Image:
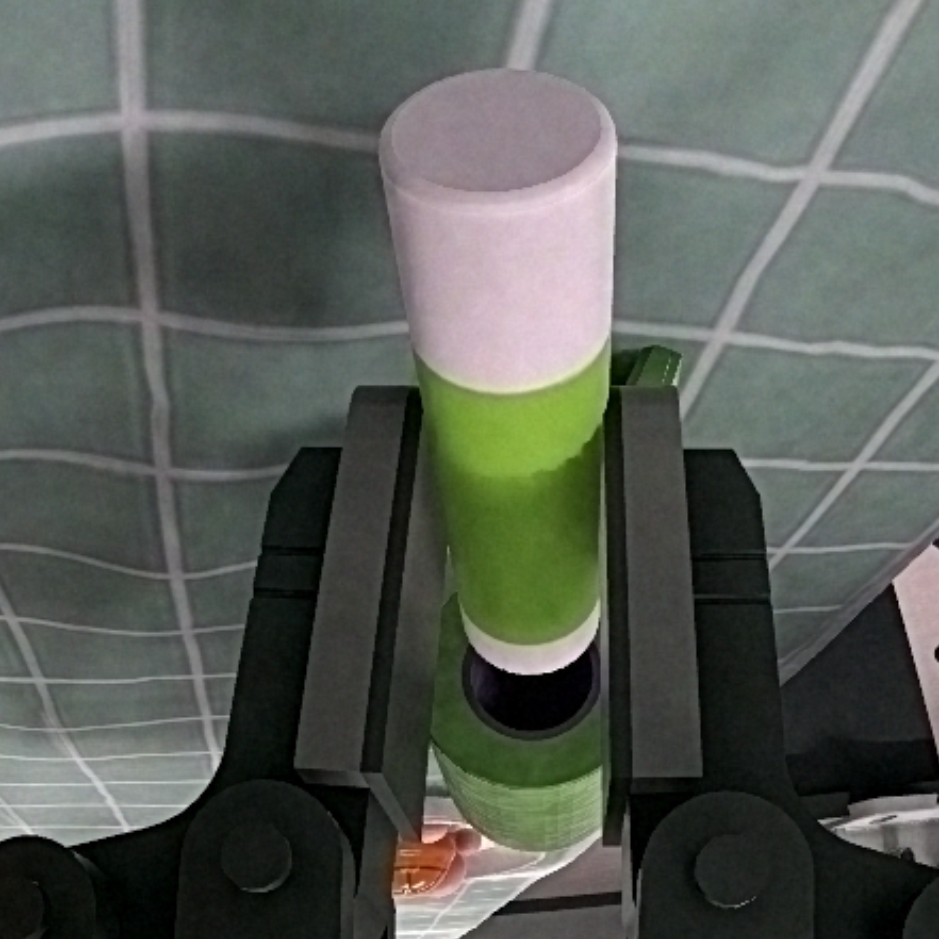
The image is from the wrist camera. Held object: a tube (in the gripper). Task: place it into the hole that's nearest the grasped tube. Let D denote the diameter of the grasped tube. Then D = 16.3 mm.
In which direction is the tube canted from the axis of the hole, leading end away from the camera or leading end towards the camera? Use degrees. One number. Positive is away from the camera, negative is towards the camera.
-5
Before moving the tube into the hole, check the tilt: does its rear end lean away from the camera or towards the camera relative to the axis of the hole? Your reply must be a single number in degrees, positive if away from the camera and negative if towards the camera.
5
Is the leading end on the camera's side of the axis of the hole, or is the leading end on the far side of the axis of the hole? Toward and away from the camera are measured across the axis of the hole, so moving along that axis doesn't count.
Camera's side
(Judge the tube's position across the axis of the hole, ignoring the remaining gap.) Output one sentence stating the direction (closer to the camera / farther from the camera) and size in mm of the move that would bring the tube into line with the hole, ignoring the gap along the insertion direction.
Move it 2.0 mm farther from the camera.
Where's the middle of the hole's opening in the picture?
(531, 672)
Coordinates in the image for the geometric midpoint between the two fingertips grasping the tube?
(519, 502)
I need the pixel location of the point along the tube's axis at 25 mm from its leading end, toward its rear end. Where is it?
(522, 498)
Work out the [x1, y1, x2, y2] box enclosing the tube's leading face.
[463, 557, 598, 676]
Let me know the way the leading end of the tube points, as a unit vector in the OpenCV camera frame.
[0.04, 0.57, 0.82]
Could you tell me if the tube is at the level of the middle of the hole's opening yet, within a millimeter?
No
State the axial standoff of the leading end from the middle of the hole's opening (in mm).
25.7
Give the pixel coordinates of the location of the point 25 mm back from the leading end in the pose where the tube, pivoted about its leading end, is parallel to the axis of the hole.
(526, 516)
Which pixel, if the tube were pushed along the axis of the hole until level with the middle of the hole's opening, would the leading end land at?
(534, 686)
